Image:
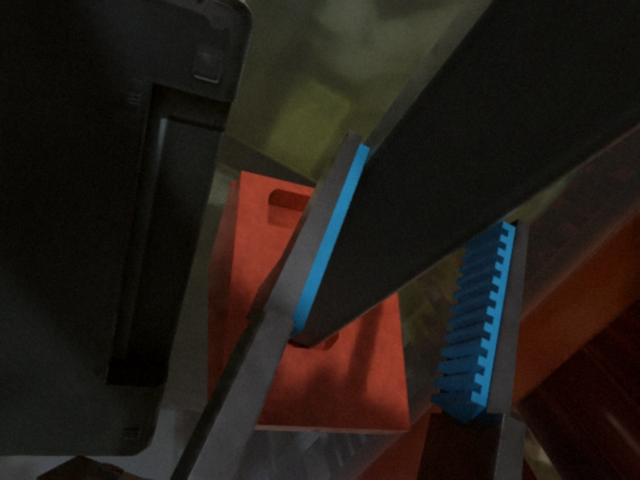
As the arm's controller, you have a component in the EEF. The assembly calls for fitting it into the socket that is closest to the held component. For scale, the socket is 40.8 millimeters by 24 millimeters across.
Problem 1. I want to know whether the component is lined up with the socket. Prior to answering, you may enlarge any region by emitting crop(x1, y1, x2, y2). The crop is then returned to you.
crop(190, 110, 530, 450)
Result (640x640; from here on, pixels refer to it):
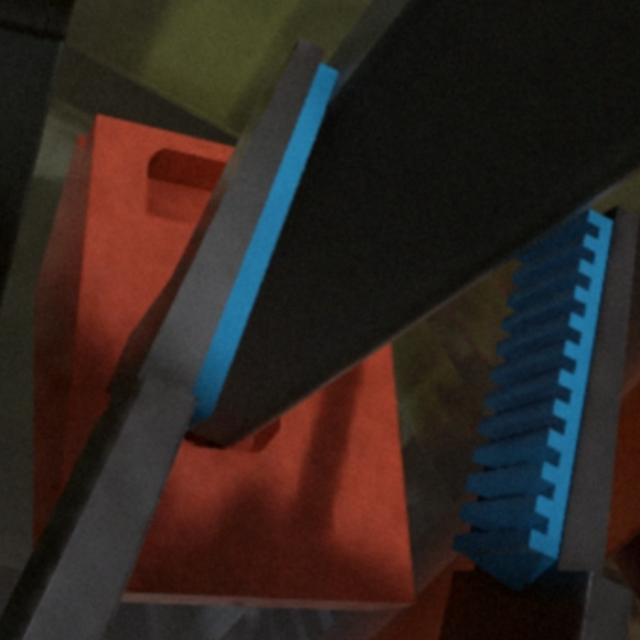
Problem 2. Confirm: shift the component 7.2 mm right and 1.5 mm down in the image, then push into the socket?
Not yet. Turn the component 18.3° counterclockwise, as seen from its tail end. Then make that move, and slide it straight in.
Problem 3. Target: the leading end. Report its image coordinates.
(193,385)
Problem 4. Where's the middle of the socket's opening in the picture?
(209,402)
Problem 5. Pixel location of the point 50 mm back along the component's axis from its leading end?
(270,311)
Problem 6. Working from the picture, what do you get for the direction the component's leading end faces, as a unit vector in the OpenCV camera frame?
[-0.37, 0.44, 0.82]
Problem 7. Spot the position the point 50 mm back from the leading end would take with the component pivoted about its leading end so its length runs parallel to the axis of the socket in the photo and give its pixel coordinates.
(277,311)
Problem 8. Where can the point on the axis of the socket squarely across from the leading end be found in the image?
(219,394)
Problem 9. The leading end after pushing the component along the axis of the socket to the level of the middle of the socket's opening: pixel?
(184,393)
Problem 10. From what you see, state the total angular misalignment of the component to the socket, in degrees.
1.7°
